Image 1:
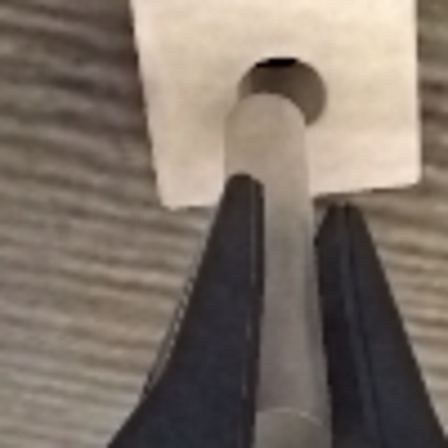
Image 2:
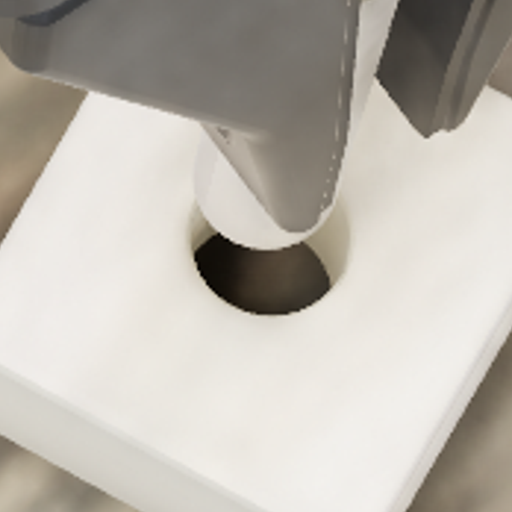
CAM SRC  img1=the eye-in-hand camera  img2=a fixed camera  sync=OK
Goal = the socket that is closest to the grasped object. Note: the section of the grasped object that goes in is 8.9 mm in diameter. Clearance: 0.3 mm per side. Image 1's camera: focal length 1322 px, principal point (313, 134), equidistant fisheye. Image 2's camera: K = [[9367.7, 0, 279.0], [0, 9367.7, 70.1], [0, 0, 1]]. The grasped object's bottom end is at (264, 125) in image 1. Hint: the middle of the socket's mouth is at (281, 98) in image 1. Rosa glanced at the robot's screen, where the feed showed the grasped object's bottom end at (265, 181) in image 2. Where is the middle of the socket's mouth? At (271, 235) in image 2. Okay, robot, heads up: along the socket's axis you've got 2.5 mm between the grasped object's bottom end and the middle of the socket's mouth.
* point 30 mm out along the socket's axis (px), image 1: (297, 268)
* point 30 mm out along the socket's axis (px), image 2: (304, 95)
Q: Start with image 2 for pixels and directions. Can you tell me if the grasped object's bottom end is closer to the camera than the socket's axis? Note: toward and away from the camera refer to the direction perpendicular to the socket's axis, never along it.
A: no
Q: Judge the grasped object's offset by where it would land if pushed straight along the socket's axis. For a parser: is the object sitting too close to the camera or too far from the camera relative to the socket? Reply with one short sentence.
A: It is too far from the camera.
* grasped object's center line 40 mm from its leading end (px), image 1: (276, 379)
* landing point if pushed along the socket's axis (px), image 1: (263, 113)
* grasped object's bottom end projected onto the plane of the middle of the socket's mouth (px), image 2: (262, 192)
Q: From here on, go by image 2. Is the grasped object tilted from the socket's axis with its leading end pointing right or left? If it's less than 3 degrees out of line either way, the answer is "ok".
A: ok
